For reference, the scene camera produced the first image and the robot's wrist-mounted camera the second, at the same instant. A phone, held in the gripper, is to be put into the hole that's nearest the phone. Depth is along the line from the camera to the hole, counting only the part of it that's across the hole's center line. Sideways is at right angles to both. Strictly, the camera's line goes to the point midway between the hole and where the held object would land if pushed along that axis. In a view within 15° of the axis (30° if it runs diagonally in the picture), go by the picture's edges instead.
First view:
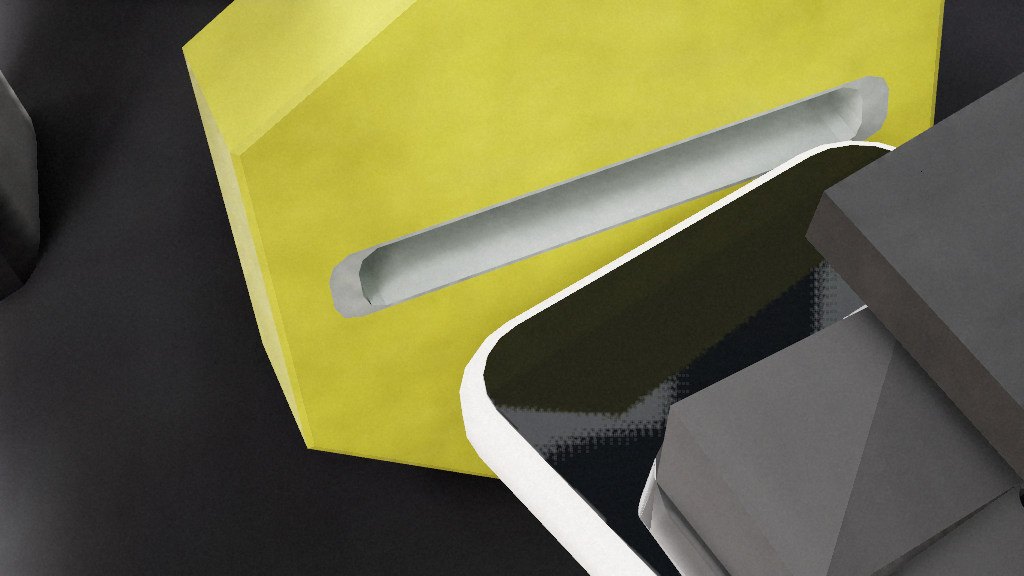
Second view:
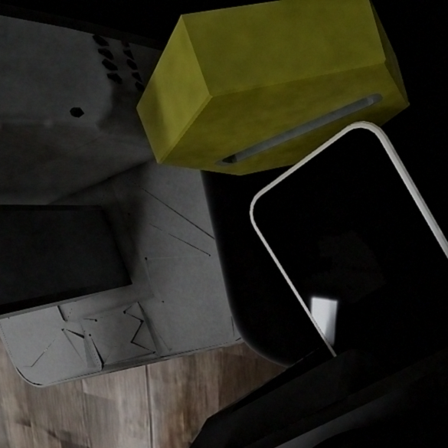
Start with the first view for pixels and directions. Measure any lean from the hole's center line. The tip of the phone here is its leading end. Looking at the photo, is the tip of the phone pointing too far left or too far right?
It's pointing too far left.
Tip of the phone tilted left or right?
Left
